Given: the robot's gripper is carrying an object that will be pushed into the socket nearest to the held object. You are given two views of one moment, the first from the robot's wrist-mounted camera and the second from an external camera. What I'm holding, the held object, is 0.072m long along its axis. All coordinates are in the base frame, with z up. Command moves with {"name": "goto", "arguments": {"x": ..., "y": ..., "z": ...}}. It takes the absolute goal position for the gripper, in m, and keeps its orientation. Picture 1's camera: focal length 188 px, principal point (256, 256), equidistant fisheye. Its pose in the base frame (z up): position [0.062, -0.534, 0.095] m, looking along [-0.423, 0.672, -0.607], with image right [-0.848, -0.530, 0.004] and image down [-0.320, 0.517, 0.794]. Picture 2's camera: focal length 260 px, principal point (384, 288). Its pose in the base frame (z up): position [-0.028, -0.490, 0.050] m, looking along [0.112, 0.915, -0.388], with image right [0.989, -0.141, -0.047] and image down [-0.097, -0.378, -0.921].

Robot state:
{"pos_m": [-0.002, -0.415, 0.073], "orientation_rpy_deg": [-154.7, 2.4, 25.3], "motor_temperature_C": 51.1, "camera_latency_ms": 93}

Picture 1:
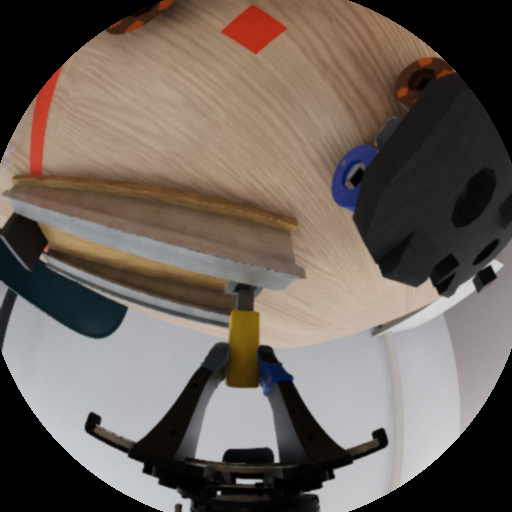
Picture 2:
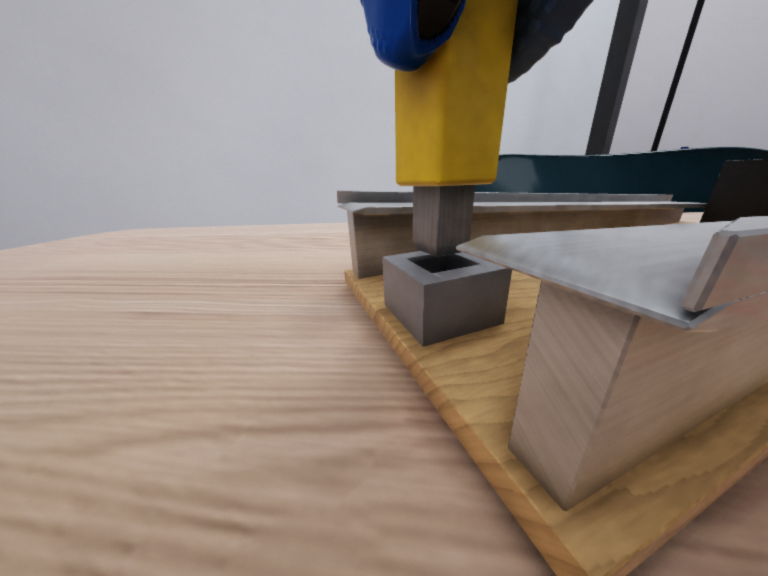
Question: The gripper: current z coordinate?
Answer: 0.073
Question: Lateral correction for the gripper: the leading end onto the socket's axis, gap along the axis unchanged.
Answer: {"name": "goto", "arguments": {"x": -0.001, "y": -0.415, "z": 0.073}}
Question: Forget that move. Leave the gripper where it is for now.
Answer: {"name": "goto", "arguments": {"x": -0.002, "y": -0.415, "z": 0.073}}
